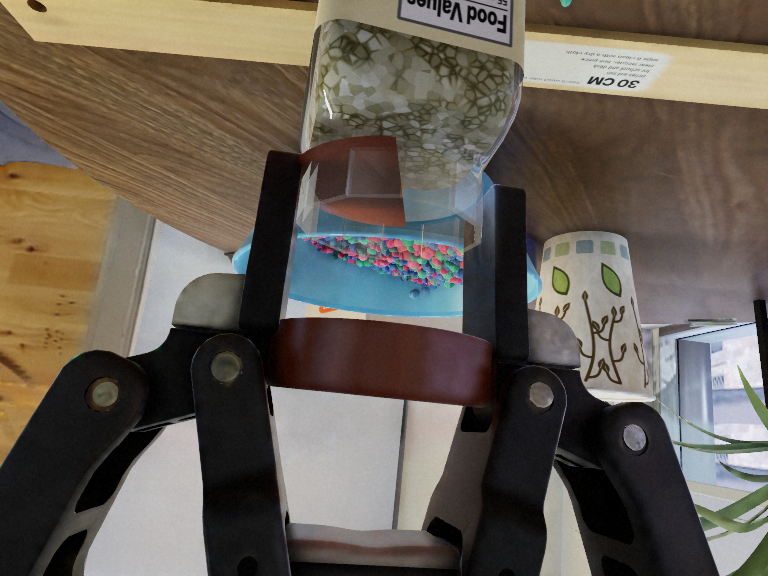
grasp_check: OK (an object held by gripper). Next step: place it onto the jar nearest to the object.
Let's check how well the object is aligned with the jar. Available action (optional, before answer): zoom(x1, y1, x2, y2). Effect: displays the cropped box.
zoom(130, 110, 520, 500)
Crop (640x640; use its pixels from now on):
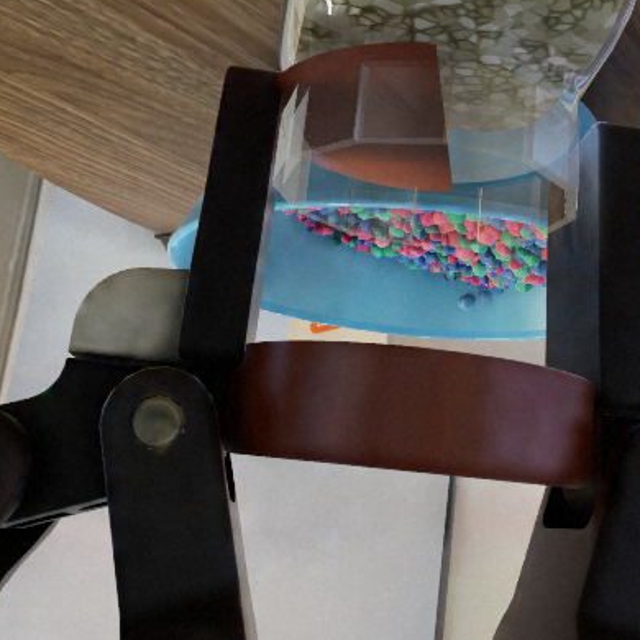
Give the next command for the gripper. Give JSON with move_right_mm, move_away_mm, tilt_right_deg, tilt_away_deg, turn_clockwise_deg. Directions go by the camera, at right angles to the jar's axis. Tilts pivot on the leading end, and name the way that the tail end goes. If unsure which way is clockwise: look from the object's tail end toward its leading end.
{"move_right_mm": -0.1, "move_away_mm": -3.4, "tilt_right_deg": 1, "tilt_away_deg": -2, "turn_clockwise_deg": 0}
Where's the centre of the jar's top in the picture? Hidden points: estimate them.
(426, 201)
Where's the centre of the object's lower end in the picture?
(412, 371)
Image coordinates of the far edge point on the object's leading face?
(410, 387)
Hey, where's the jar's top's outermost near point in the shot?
(431, 137)
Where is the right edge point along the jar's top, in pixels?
(578, 214)
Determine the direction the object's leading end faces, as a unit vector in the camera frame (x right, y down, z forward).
[0.09, -0.97, 0.21]
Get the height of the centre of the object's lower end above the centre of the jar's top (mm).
21.3
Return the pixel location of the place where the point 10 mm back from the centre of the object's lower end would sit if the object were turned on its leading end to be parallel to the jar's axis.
(405, 452)
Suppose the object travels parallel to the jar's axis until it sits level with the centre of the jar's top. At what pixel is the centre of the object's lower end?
(426, 210)
